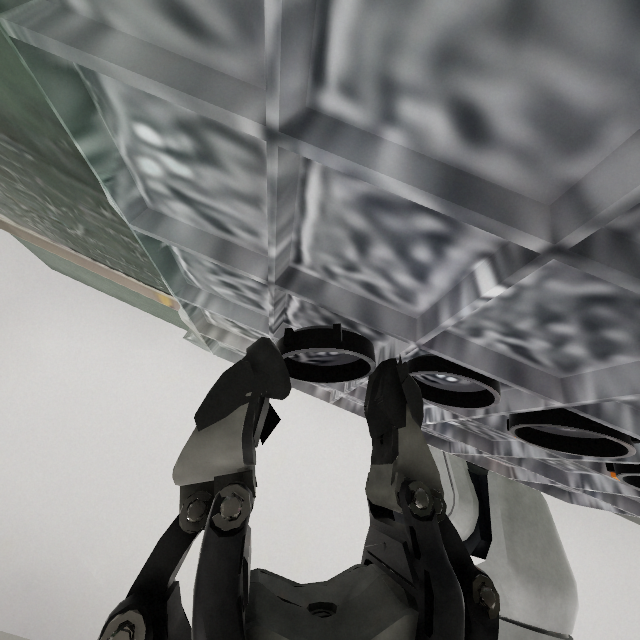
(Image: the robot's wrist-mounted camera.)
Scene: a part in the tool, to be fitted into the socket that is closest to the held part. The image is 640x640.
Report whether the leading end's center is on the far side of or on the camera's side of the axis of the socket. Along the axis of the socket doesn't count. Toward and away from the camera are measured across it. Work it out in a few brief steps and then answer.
Leading end at [324, 346], socket at [329, 339]
Gap along the axis ≈ 9.2 mm
Pushed straight in, it lands at [330, 330]
Its miss has a component of 9.2 px towards the camera
Scale that way ≈ 0.85 px/mm
Offset = 9.2 / 0.85 = 10.8 mm
Answer: camera's side

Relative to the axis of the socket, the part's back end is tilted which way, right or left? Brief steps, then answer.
Leading end at [324, 346]
10 mm back along its center line: [324, 365]
If it were straight, that would be at [317, 364]
The difference has a component of 6.8 px right
At about 2.15 px/mm, that's 6.8 / 2.15 = 3.2 mm
Its back end leans asin(3.2 / 10) = 19° that way, so its leading end points left
Answer: right
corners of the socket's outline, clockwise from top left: [274, 287], [411, 344], [367, 375], [273, 336]
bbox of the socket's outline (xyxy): [273, 287, 411, 375]
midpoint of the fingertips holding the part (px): [325, 355]
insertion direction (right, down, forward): [0.34, -0.80, 0.49]
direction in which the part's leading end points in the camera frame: [0.02, -0.86, 0.51]
